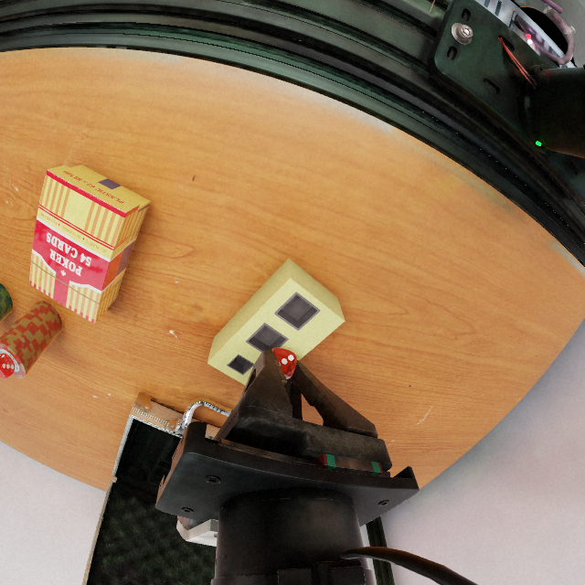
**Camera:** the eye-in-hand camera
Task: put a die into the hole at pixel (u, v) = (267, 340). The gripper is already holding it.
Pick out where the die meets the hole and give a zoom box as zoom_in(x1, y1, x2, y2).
zoom_in(240, 270, 350, 380)
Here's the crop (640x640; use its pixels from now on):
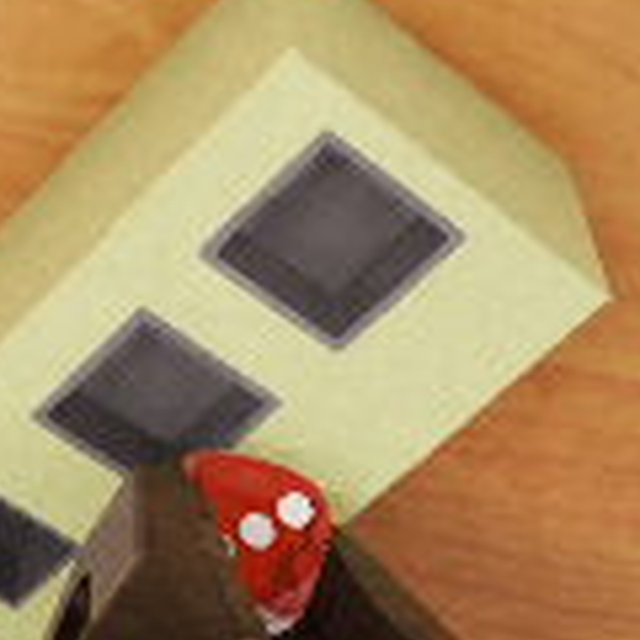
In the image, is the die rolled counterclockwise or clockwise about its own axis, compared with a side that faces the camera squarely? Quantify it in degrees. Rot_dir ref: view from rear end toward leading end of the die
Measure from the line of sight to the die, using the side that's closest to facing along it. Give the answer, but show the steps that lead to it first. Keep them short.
Across its leading end, its midline runs from (187, 454) to (320, 498)
Square to the camera, that would run from (185, 458) to (323, 494)
So it's rolled about 12° clockwise
So: 12 deg clockwise
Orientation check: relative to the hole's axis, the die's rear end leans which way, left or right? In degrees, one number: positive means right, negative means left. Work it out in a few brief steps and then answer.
Leading end at (254, 476)
10 mm back along its center line: (231, 561)
If it were straight, that would be at (256, 537)
The difference has a component of 23.8 px left
At about 9.36 px/mm, that's 23.8 / 9.36 = 2.5 mm
Its rear end leans asin(2.5 / 10) = 14° that way, so its leading end points right
So: -14
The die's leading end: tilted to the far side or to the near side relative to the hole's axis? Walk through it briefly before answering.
If it were straight, the die would be seen about 41° from end-on
It's seen about 74° from end-on
Its rear end leans 74 - 41 = 33° to the far side, so its leading end points to the near side
So: Near side
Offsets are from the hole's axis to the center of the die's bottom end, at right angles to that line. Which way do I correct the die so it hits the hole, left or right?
left
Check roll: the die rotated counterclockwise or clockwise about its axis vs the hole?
Counterclockwise
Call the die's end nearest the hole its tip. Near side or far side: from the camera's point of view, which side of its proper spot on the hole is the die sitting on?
Near side
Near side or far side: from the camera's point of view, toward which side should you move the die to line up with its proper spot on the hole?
Far side
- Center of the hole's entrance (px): (155, 410)
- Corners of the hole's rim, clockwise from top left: (43, 416), (143, 319), (268, 403), (166, 493)
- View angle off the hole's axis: 39 deg
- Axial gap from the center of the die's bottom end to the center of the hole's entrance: 16.7 mm
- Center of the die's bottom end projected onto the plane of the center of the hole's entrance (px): (251, 384)
